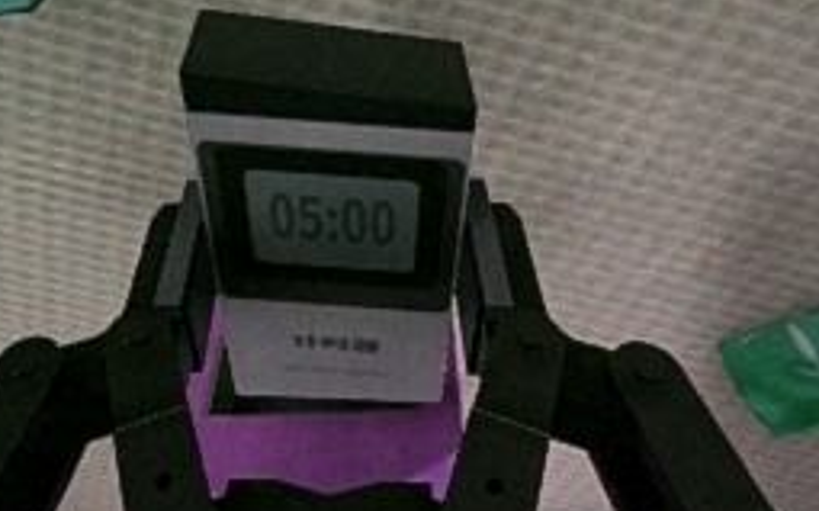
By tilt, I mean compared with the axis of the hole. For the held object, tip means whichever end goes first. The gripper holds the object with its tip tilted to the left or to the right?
The tip is tilted to the left.

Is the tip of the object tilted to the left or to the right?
The tip is tilted to the left.

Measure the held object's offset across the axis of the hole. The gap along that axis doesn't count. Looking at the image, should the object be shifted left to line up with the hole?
Yes

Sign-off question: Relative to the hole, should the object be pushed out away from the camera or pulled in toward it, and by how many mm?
Out away from the camera, 10.4 mm

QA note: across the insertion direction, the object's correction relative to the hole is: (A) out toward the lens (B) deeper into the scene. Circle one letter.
B

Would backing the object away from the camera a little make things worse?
No

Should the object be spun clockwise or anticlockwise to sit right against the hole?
clockwise

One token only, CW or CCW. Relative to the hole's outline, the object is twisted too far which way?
CCW

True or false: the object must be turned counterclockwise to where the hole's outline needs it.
False

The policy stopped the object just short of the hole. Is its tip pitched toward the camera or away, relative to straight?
Its tip is pitched away from the camera.
